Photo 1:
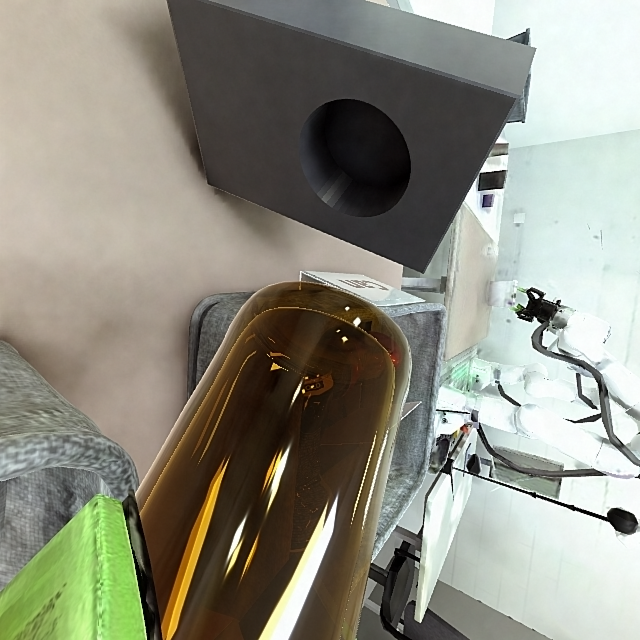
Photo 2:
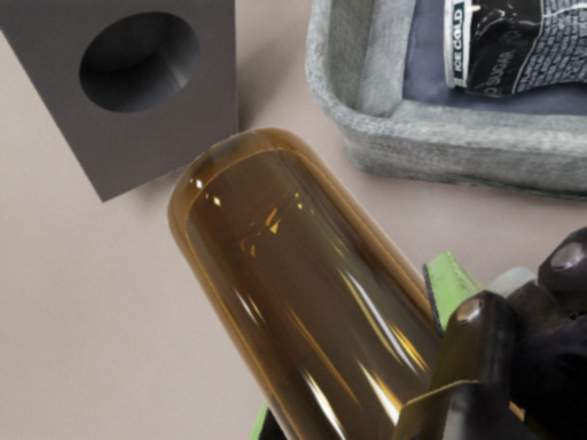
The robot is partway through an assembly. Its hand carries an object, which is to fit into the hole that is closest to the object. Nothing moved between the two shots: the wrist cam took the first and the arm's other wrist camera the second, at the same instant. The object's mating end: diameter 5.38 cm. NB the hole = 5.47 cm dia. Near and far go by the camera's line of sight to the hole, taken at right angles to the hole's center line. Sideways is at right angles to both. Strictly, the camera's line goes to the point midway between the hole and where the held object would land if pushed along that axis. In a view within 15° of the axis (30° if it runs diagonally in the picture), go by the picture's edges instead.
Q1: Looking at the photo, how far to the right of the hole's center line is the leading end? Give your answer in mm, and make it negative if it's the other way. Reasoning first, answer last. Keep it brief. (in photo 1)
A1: Leading end at x=329, y=330, hole at x=351, y=165
Gap along the axis ≈ 84.5 mm
Pushed straight in, it lands at x=410, y=186
Its miss has a component of 60.5 px right
Scale that way ≈ 2.23 px/mm
Offset = 60.5 / 2.23 = 27.1 mm
Final answer: 27.1

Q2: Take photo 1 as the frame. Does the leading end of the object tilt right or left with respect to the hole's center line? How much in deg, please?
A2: 7 degrees left
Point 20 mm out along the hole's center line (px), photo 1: x=333, y=189
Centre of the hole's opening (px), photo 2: x=143, y=66
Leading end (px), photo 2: x=235, y=183
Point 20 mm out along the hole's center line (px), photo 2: x=163, y=99
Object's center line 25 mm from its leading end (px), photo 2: x=276, y=240
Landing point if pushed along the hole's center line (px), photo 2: x=127, y=13
